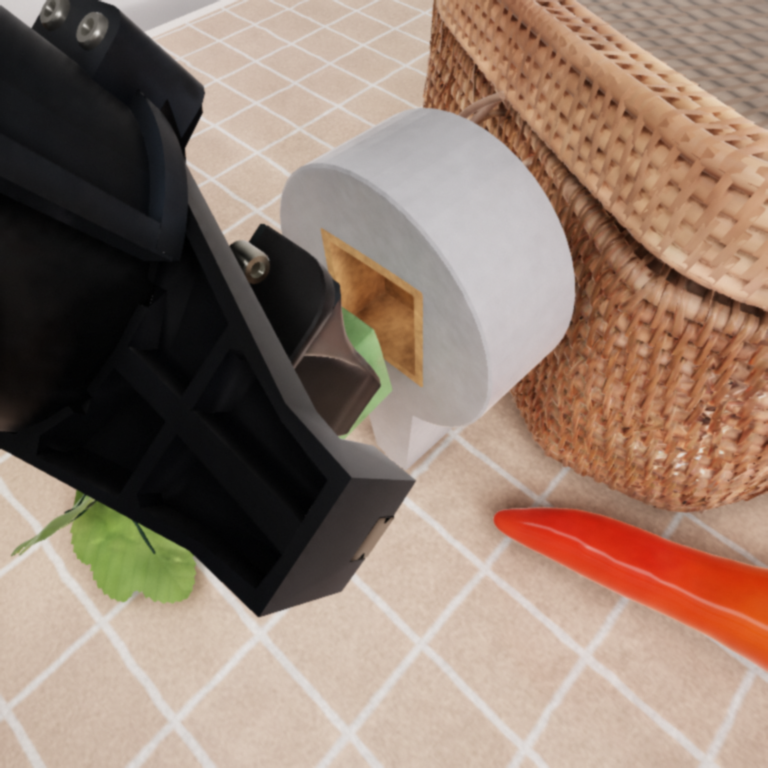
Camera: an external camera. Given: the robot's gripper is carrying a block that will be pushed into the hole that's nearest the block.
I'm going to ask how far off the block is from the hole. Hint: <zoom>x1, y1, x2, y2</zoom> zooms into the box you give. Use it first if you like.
<zoom>230, 180, 510, 460</zoom>
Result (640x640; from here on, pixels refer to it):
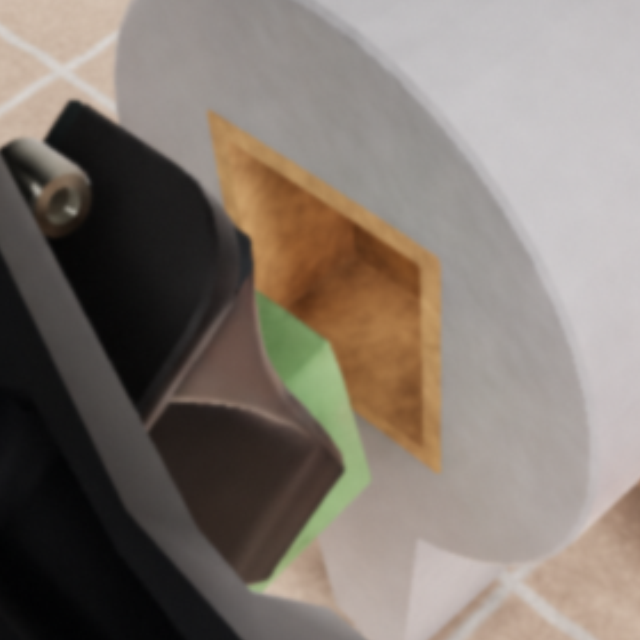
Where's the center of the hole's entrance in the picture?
(328, 299)
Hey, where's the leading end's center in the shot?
(269, 351)
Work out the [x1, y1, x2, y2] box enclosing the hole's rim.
[224, 136, 425, 450]
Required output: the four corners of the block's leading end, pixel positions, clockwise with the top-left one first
(152, 214), (332, 339), (378, 477), (221, 360)
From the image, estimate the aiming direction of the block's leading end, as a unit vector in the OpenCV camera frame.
[0.68, -0.69, 0.25]
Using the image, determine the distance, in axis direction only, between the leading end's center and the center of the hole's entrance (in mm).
10.9
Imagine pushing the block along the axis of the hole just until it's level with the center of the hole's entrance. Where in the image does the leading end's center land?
(327, 308)
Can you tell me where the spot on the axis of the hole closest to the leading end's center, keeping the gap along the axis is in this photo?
(270, 342)
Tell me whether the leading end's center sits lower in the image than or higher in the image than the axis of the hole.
lower
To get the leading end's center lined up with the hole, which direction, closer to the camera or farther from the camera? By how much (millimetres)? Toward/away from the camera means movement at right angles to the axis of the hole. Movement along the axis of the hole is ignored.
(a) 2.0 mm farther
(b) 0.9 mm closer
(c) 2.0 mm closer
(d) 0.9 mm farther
c
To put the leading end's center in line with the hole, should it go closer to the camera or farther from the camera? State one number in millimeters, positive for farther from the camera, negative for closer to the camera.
-2.0
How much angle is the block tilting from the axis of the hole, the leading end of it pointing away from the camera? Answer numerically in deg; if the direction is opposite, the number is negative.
-7
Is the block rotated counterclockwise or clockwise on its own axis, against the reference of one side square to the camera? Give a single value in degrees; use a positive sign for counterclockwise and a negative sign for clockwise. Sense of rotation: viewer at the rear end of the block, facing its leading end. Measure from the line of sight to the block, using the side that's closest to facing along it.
+35
